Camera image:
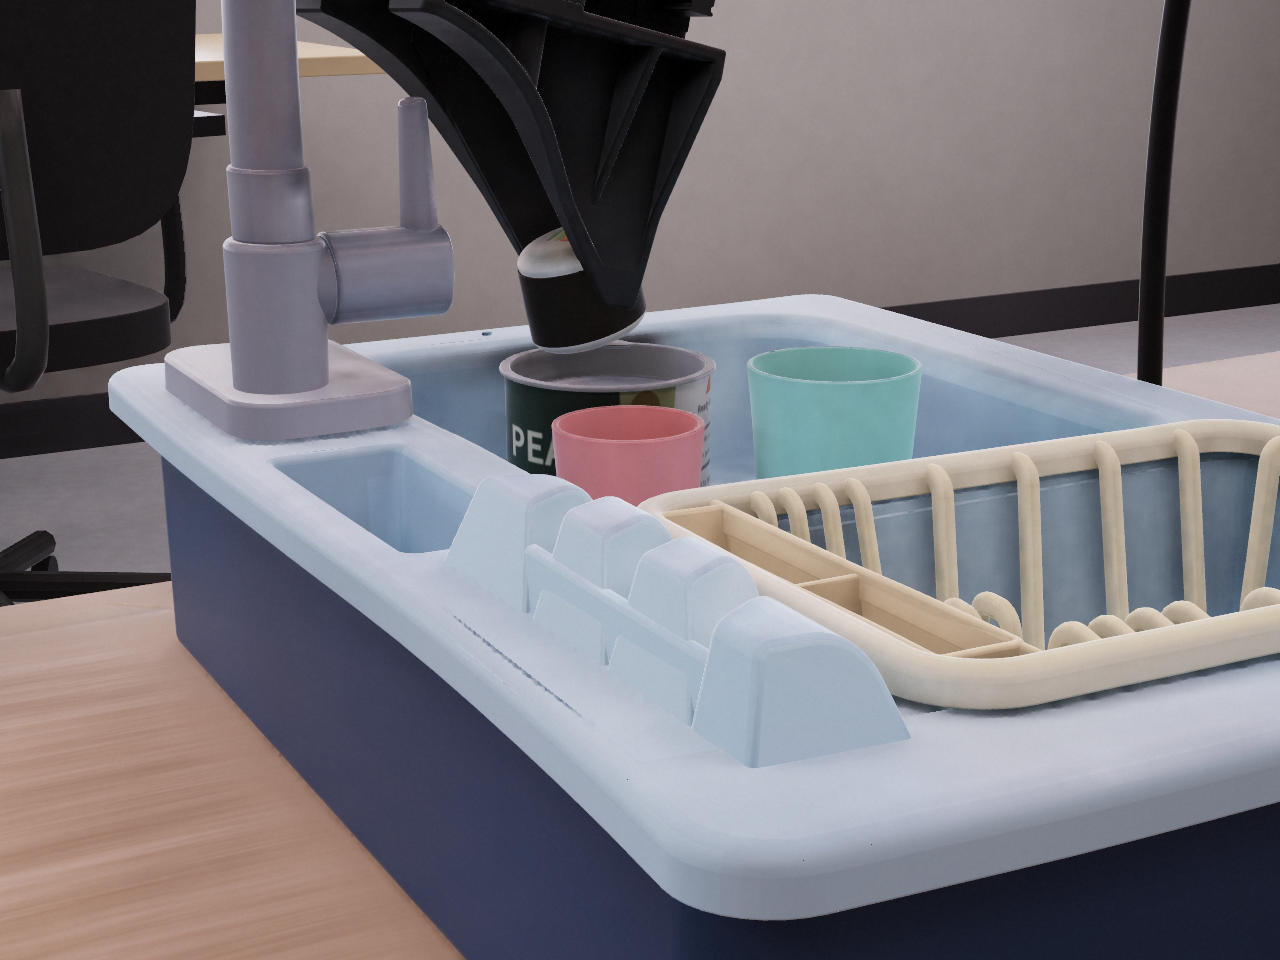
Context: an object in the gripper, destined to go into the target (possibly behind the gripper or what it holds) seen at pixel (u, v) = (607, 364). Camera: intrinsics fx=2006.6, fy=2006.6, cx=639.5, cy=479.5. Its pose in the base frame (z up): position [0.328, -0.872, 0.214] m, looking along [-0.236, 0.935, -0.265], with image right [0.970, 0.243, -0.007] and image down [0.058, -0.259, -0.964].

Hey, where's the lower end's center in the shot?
(592, 336)

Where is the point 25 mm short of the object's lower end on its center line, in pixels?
(573, 260)

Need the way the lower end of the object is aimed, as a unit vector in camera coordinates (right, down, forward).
[0.21, 0.89, 0.40]

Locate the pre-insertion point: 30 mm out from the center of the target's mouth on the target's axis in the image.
(606, 268)

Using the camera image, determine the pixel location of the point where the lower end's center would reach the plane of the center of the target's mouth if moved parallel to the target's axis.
(592, 365)

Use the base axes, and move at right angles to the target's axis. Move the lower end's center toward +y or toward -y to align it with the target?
+y

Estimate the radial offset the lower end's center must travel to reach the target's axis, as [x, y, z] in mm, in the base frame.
[4.1, 2.4, 0.0]

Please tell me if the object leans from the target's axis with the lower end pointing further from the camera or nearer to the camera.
further

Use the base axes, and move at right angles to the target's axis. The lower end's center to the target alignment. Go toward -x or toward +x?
+x

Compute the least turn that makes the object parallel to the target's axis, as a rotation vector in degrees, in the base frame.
[-12, 9, 0]

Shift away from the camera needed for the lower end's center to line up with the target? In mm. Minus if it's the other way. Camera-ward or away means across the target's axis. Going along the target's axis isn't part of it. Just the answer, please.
1
